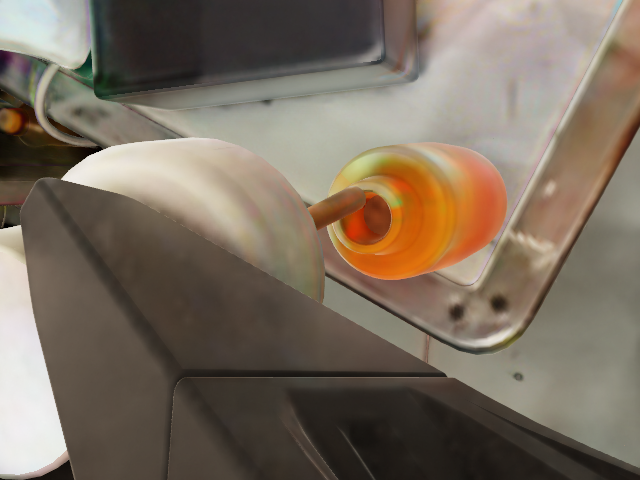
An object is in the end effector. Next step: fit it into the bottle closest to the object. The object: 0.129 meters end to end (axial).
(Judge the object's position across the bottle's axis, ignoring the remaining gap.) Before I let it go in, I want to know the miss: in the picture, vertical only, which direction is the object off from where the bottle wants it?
Up

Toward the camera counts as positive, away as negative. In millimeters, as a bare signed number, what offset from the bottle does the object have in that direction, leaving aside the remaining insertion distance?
-0.9

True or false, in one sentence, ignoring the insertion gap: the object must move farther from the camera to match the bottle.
False, it must not move farther from the camera.

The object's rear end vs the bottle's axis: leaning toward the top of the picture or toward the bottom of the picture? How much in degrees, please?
down, 5 degrees

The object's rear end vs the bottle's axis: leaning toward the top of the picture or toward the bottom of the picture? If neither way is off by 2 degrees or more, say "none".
down

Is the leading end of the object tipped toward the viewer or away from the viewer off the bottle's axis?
away

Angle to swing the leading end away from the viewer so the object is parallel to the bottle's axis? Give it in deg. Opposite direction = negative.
-5

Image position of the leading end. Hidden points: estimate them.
[354, 198]

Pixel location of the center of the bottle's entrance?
[365, 217]

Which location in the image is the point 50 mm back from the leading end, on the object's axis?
[288, 226]

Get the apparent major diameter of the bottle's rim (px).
52 px

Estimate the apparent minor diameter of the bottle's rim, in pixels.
50 px

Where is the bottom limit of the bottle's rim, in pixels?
[369, 244]

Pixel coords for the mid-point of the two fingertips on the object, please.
[24, 307]

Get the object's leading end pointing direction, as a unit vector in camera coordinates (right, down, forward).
[0.31, -0.17, 0.93]

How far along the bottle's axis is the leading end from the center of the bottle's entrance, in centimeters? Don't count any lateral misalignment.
0.36 cm

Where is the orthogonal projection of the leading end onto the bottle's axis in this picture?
[360, 218]

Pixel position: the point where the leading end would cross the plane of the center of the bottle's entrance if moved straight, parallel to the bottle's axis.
[359, 197]
